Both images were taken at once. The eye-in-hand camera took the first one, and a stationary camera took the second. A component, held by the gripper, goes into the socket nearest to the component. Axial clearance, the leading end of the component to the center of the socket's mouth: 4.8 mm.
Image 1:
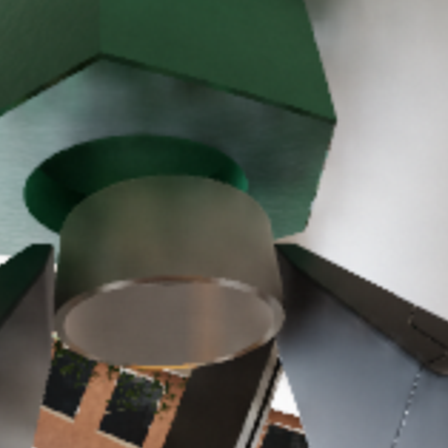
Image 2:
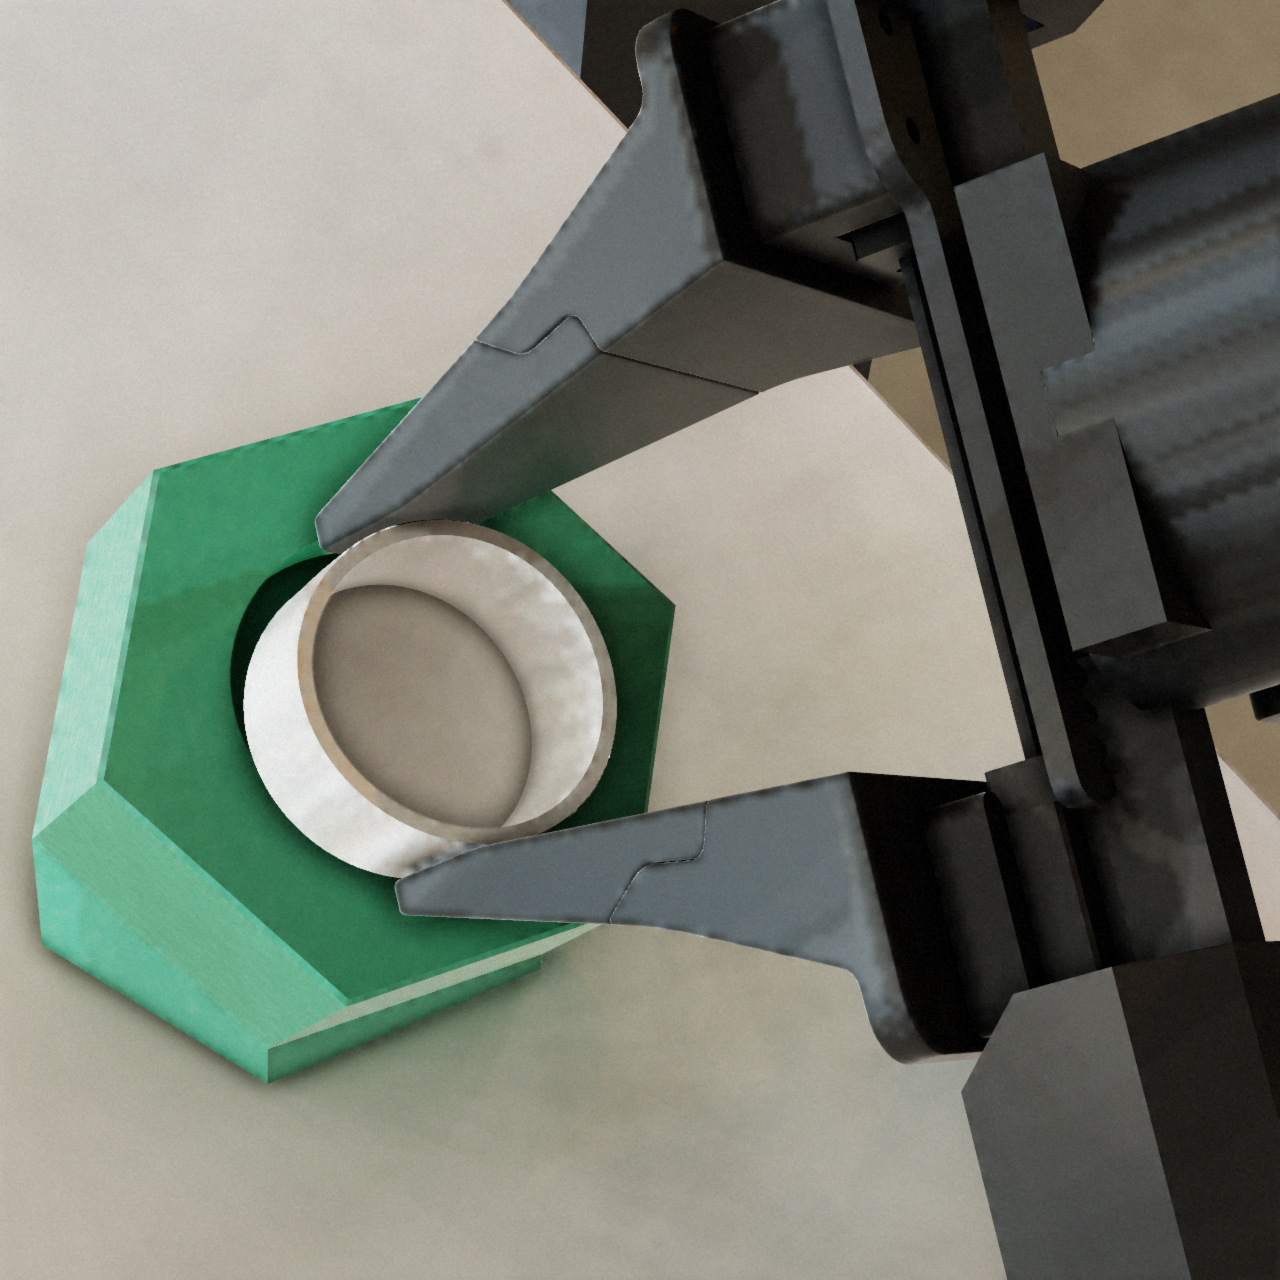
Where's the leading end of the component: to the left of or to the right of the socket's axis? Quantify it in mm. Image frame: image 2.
left, 2.3 mm
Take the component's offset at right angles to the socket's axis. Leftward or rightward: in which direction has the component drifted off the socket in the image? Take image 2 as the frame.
Leftward
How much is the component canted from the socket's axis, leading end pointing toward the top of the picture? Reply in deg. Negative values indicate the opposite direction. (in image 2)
-3
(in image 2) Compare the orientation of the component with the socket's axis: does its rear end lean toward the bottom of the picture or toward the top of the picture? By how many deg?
up, 3°
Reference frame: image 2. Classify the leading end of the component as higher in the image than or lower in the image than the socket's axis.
lower
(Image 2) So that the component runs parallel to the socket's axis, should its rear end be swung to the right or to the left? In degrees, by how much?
left, 6°
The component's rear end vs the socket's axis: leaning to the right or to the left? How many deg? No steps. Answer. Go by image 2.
right, 6°
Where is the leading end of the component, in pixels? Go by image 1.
(166, 232)
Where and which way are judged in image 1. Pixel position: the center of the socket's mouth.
(136, 200)
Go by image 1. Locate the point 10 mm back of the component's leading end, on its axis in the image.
(167, 281)
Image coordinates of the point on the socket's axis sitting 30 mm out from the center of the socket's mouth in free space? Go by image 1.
(141, 364)
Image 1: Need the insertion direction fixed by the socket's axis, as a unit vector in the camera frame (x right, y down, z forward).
[-0.03, -0.89, 0.45]
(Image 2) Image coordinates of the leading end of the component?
(390, 728)
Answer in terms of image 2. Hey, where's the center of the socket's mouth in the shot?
(398, 689)
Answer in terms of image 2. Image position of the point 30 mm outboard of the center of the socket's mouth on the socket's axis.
(483, 625)
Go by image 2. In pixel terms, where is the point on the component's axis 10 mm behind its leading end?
(426, 705)
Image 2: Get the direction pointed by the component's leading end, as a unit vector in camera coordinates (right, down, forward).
[-0.46, 0.29, 0.84]
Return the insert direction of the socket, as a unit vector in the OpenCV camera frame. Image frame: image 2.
[-0.37, 0.25, 0.89]
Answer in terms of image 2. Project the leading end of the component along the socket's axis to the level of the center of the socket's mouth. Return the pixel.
(378, 738)
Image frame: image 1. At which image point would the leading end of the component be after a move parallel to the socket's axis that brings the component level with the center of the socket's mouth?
(164, 209)
